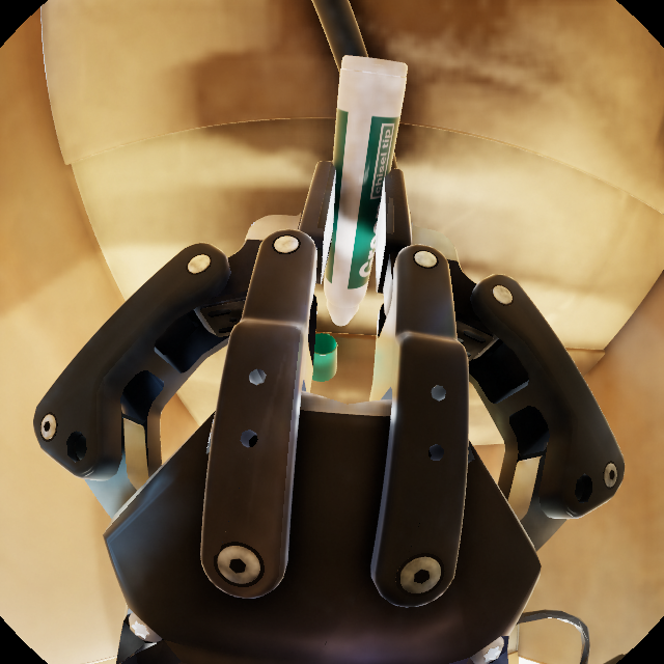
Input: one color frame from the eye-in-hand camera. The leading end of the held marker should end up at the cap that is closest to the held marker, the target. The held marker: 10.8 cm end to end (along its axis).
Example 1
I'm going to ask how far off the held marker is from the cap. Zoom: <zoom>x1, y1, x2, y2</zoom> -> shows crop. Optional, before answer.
<zoom>240, 190, 430, 380</zoom>
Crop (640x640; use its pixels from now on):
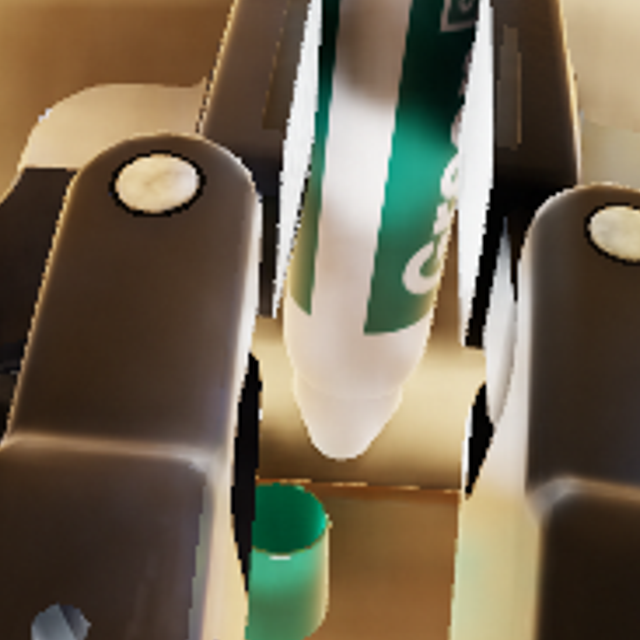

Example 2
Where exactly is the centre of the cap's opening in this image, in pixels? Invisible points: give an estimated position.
[278, 517]

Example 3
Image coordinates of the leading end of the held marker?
[340, 436]

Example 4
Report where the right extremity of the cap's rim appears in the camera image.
[324, 522]

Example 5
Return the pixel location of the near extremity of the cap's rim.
[274, 553]

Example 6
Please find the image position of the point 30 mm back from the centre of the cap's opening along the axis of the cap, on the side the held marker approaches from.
[290, 374]

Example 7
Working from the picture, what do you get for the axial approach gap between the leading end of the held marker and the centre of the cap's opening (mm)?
24 mm

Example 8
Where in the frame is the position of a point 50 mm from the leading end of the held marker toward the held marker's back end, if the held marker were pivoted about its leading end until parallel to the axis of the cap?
[383, 107]

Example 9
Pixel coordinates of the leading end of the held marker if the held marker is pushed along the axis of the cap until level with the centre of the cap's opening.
[325, 546]

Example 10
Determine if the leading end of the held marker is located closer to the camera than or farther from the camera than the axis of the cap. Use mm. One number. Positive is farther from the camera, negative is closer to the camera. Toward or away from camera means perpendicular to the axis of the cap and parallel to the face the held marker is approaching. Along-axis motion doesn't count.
-5

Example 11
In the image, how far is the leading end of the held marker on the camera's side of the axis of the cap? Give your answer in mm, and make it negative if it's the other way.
5

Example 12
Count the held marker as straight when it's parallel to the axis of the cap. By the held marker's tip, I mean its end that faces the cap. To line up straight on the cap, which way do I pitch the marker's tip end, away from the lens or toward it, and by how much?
Toward the lens, 6.0°

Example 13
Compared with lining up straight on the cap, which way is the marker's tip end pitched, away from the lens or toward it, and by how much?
Away from the lens, 6.0°

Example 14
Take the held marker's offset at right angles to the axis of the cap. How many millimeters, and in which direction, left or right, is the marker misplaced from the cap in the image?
8 mm, right

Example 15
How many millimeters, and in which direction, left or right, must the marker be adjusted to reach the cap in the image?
8 mm, left

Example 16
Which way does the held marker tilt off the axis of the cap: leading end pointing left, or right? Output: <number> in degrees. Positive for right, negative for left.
0.0

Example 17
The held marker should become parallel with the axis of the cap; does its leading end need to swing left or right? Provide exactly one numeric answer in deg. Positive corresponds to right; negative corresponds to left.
0.0

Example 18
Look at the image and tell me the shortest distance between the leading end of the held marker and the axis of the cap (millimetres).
9 mm
